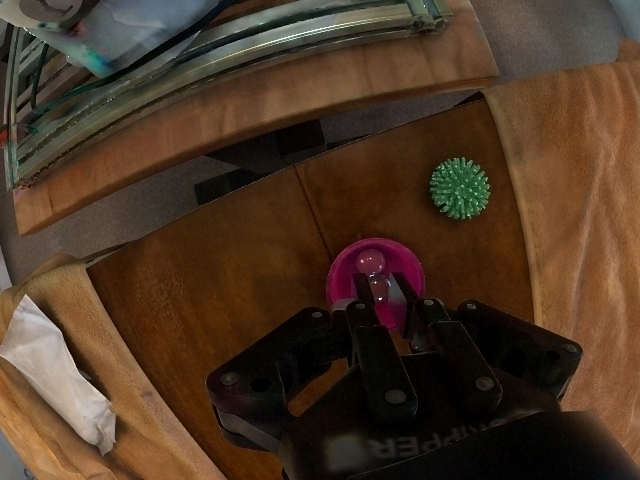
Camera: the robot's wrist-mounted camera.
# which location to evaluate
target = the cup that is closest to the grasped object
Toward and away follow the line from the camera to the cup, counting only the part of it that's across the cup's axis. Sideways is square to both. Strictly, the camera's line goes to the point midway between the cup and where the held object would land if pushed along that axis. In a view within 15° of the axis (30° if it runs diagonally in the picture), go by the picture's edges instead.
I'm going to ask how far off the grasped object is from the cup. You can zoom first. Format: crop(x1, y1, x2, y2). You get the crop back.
crop(310, 200, 490, 380)
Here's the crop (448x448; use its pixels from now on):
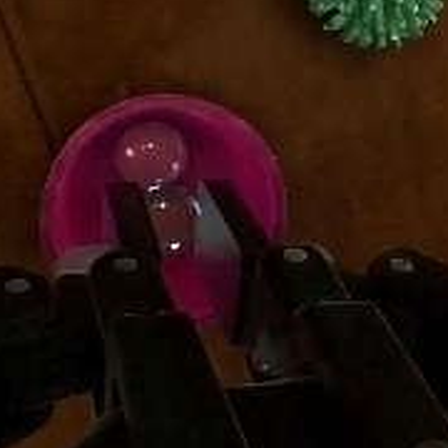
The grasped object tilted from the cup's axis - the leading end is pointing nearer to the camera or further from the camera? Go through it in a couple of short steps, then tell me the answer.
Leading end at (163, 213)
10 mm back along its center line: (171, 235)
If it were straight, that would be at (169, 226)
The difference has a component of 8.9 px further from the camera
At about 4.31 px/mm, that's 8.9 / 4.31 = 2.1 mm
Its rear end leans asin(2.1 / 10) = 12° that way, so its leading end points nearer to the camera
Answer: Nearer
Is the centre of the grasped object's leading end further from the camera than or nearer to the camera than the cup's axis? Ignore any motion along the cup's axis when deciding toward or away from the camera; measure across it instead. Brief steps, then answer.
Leading end at (163, 213), cup at (166, 222)
Gap along the axis ≈ 2.3 mm
Pushed straight in, it lands at (162, 210)
Its miss has a component of 12.6 px nearer to the camera
Scale that way ≈ 4.05 px/mm
Offset = 12.6 / 4.05 = 3.1 mm
Answer: Nearer
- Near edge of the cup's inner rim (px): (117, 119)
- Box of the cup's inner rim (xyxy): [50, 107, 278, 327]
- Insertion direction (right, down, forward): [0.04, -0.14, 0.99]
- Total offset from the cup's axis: 3.1 mm
